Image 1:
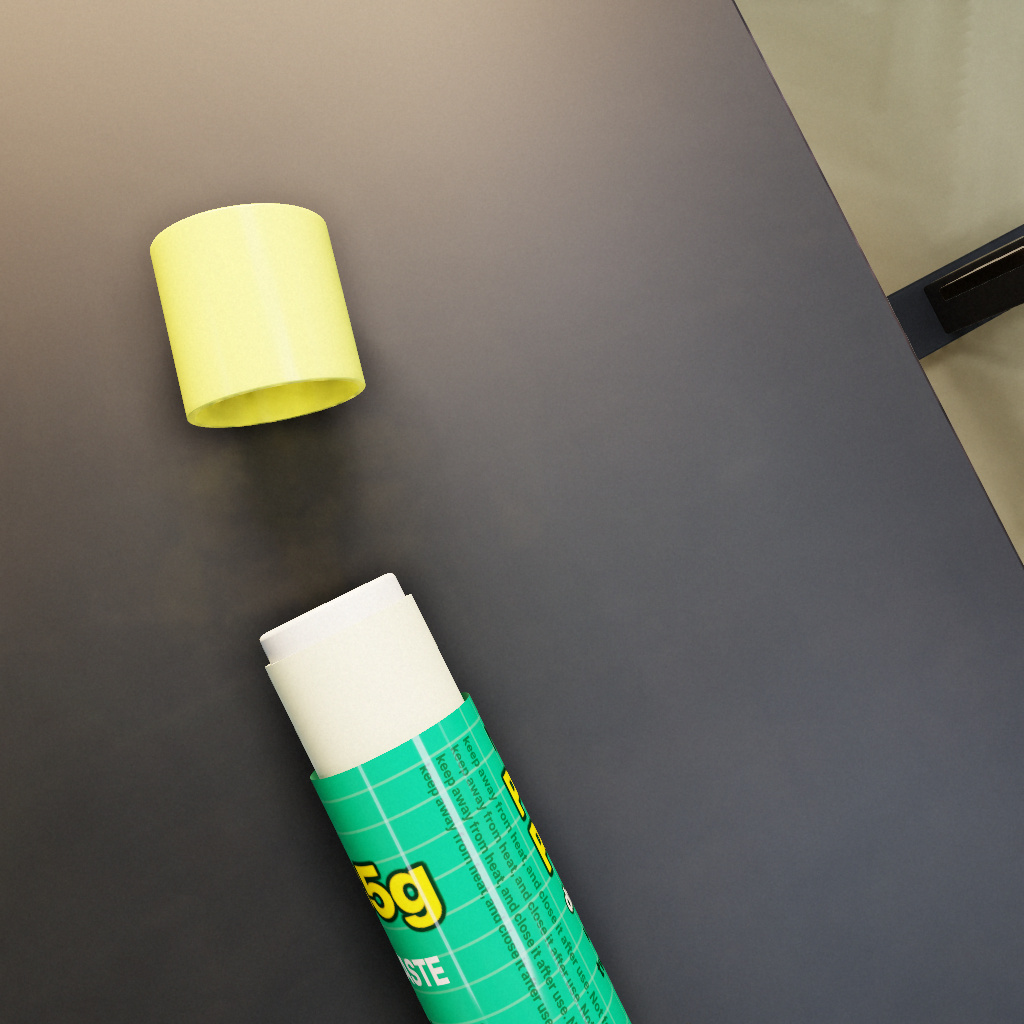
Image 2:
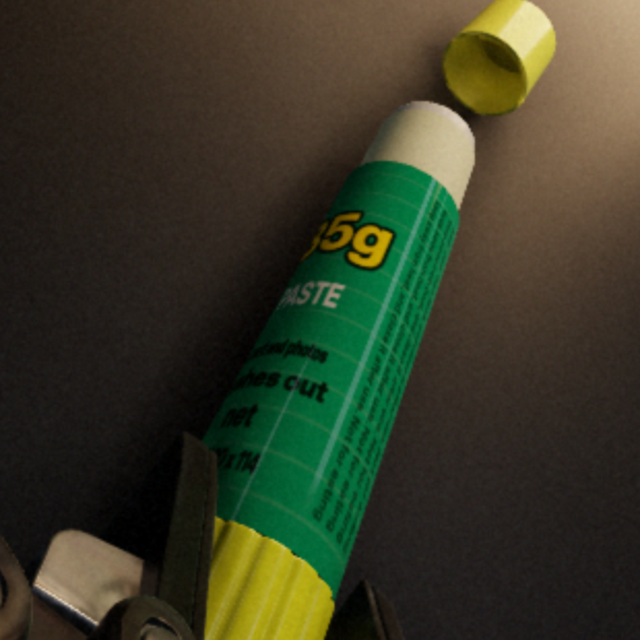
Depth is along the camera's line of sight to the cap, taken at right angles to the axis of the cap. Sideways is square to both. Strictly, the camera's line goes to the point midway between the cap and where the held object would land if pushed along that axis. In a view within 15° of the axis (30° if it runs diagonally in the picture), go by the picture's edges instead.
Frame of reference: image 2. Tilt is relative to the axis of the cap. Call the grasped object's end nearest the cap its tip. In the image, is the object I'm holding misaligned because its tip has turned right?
No
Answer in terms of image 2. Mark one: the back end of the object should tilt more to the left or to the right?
left
